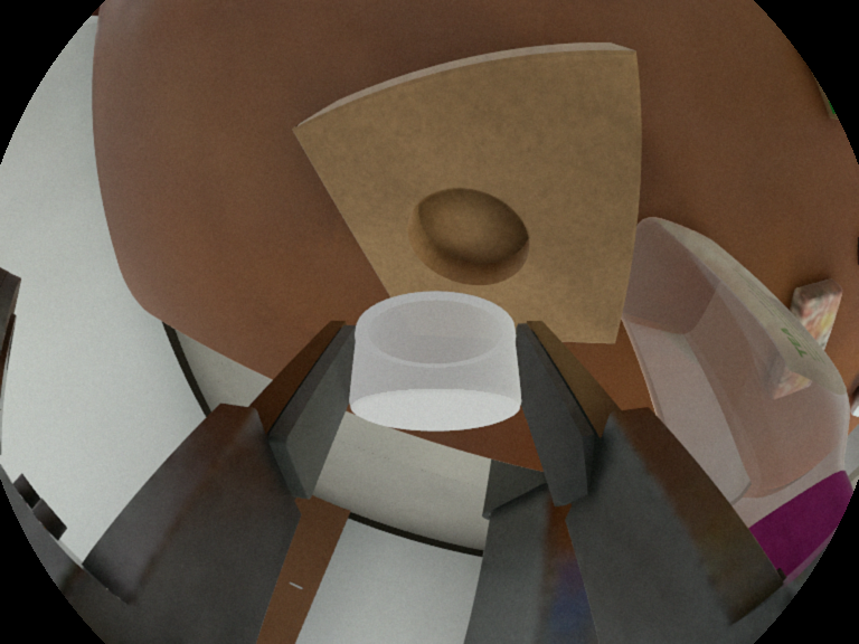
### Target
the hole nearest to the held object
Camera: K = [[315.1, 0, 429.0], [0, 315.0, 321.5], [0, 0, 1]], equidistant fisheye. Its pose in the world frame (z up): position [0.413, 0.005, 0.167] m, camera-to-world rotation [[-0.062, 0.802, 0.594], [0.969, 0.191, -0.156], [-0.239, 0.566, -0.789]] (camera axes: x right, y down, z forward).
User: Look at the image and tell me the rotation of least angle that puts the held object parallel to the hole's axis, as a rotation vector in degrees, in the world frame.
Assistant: [15, -5, -5]
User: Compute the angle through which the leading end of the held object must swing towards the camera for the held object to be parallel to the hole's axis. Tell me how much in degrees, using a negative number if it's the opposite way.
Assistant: -2
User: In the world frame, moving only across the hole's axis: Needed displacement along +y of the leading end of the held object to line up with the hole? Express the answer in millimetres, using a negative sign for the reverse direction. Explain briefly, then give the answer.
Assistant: Move right ≈ 0.1 mm, along [0.17, 0.98, -0.02]
Move farther from the camera ≈ -0.1 mm, along [0.93, -0.17, -0.33]
y: 0.1 × 0.98 + -0.1 × -0.17 = 0.1 mm
So: 0.1
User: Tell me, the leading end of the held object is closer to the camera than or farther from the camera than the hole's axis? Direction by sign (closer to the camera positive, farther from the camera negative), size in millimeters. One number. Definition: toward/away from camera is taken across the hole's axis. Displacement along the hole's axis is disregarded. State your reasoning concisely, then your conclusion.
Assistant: Leading end at (435, 337), hole at (466, 242)
Gap along the axis ≈ 38.1 mm
Pushed straight in, it lands at (466, 242)
Its miss has a component of 0.1 px farther from the camera
Scale that way ≈ 2.26 px/mm
Offset = 0.1 / 2.26 = 0.0 mm
So: 0.0
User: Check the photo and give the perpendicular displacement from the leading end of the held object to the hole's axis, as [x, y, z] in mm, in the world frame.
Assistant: [0.0, 0.1, 0.0]
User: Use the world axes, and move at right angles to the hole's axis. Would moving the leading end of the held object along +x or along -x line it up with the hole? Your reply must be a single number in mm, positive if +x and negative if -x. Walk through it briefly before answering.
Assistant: Move right ≈ 0.1 mm, along [0.17, 0.98, -0.02]
Move farther from the camera ≈ -0.1 mm, along [0.93, -0.17, -0.33]
x: 0.1 × 0.17 + -0.1 × 0.93 = -0.1 mm
So: -0.1
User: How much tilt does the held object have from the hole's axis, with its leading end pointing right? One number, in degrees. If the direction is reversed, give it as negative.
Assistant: -16
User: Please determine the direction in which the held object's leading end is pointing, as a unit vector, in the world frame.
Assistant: [-0.39, -0.24, -0.89]
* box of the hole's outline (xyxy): [407, 188, 529, 285]
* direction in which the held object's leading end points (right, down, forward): [0.01, -0.86, 0.50]
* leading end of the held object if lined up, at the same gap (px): (435, 337)
